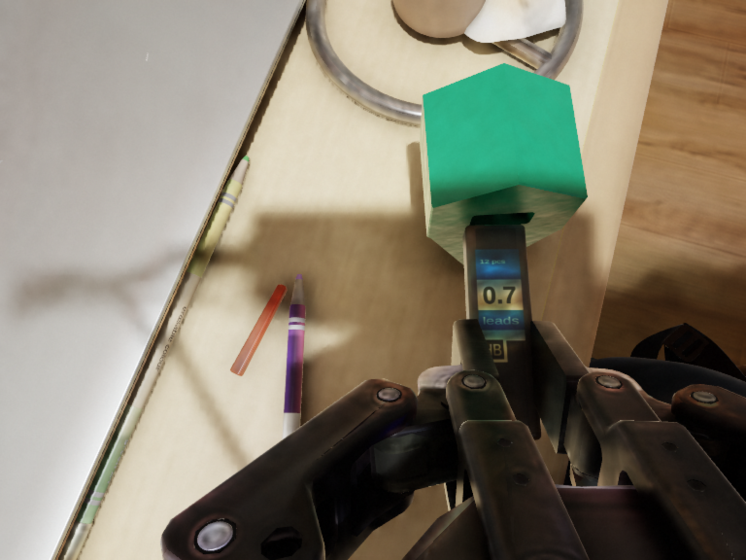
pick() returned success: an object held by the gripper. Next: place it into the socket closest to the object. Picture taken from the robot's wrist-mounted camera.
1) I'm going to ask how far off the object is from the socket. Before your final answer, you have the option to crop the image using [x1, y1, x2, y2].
[390, 180, 630, 420]
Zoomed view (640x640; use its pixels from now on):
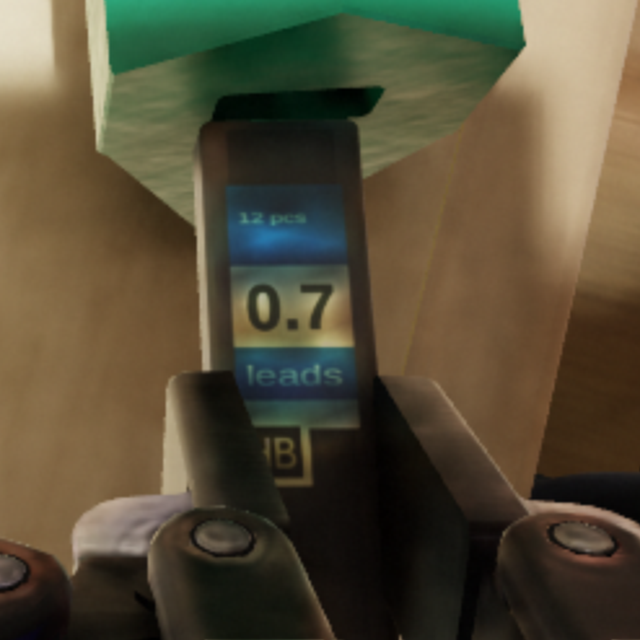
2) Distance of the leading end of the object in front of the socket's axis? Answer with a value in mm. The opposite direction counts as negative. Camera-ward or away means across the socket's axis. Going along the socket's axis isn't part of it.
-0.5
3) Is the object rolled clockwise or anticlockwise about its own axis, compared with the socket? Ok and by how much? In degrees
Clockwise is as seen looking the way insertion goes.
0 degrees
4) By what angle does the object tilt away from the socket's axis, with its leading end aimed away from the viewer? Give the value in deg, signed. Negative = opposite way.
1
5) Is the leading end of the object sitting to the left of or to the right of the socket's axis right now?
left
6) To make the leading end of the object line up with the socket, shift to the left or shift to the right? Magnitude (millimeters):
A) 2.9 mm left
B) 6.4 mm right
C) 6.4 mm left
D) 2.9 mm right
D
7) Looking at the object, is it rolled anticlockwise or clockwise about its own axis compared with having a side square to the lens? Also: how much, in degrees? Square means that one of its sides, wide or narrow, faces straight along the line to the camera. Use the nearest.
11 degrees clockwise
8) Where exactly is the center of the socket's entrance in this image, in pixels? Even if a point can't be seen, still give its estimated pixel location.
[295, 106]
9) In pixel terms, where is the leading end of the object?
[273, 130]
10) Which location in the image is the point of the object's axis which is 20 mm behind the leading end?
[283, 289]
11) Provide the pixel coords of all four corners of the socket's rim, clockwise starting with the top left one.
[219, 95], [388, 85], [368, 116], [208, 126]
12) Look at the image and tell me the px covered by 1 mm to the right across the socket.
8.5
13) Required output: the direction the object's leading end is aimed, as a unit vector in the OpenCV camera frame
[0.00, -0.96, 0.27]
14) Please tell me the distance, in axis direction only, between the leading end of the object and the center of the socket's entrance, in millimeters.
2.5
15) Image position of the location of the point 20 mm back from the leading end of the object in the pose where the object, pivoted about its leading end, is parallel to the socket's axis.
[290, 290]
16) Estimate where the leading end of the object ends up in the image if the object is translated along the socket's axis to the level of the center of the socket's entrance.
[271, 111]
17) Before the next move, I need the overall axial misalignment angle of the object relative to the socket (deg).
3
